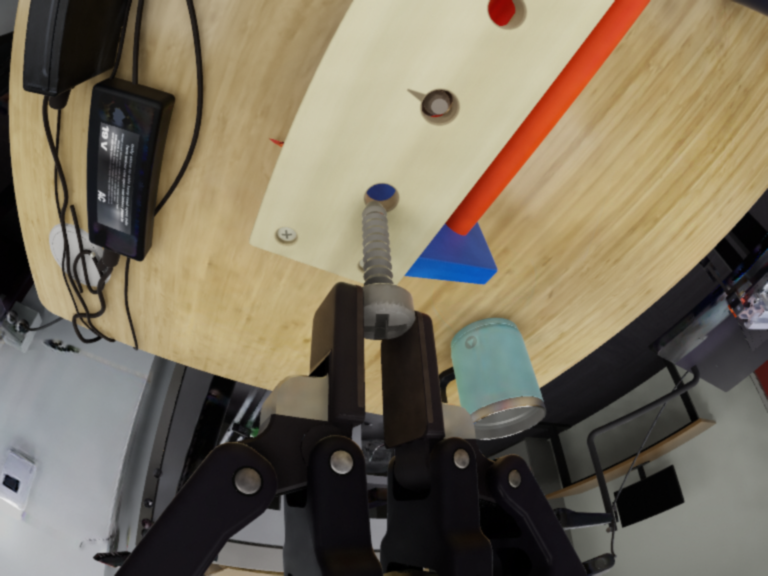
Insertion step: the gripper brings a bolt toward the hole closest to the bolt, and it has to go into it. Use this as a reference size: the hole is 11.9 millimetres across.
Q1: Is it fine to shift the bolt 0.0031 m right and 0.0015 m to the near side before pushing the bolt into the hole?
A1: No. Tilt the bolt's rear end 10° to the near side, pivoting on its leading end. Then make that move, and push it straight in.
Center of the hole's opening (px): (381, 198)
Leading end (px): (373, 206)
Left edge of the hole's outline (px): (365, 199)
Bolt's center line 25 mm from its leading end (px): (377, 258)
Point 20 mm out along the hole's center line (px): (384, 229)
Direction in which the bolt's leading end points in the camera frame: [-0.06, -0.82, 0.57]
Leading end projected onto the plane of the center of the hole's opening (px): (373, 202)
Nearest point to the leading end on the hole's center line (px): (382, 202)
